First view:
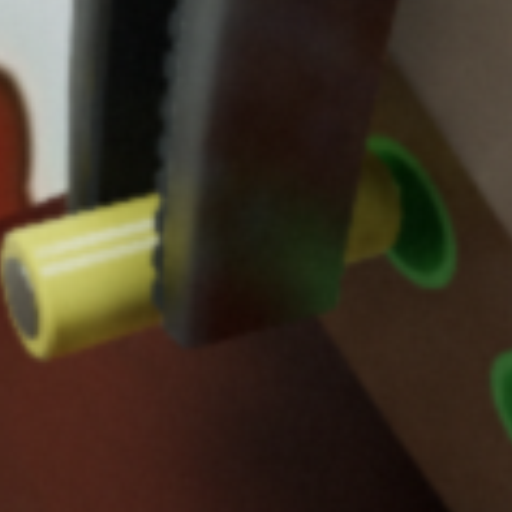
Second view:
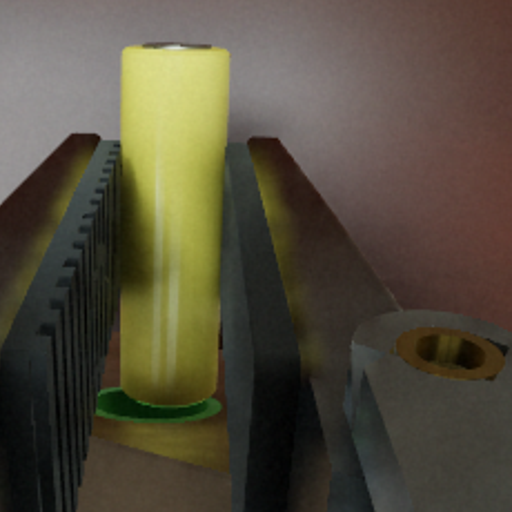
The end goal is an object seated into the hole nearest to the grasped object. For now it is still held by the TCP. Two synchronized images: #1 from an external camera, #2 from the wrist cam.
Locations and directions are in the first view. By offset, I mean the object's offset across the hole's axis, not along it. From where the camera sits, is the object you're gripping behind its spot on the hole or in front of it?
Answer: Behind

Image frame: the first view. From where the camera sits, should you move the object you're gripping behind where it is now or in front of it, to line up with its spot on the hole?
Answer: In front

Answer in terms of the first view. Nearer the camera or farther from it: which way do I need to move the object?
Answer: Nearer the camera.

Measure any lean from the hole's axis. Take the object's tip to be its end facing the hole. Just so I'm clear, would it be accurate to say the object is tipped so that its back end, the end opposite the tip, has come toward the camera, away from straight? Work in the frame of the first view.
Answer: Yes

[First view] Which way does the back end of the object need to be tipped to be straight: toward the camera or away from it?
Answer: The back end needs to be tipped away from the camera.

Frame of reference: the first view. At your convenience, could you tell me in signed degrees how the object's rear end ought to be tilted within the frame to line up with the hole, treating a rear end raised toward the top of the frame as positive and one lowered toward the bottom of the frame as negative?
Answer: -9°

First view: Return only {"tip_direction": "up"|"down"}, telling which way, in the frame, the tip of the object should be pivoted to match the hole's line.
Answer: {"tip_direction": "up"}

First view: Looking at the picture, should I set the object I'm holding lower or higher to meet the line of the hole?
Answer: lower

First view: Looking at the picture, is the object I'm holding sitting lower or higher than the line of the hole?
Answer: higher
